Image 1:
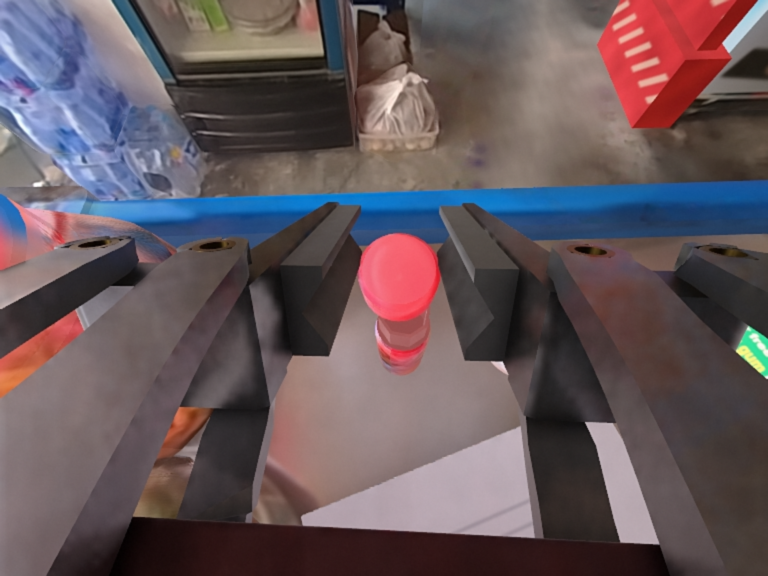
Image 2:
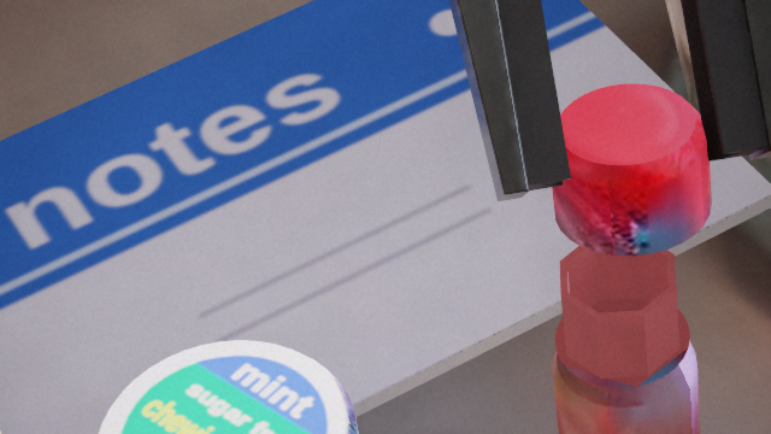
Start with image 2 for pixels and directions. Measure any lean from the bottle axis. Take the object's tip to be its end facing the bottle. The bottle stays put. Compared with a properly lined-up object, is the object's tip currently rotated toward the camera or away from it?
The tip is rotated 7° toward the camera.
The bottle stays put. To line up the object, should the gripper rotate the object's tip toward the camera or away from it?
Rotate the tip 7° away from the camera.
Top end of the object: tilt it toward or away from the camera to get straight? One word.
toward
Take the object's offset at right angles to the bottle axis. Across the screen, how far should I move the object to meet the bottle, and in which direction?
3.7 mm to the left
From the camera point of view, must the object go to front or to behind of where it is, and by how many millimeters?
To behind, 3.4 mm
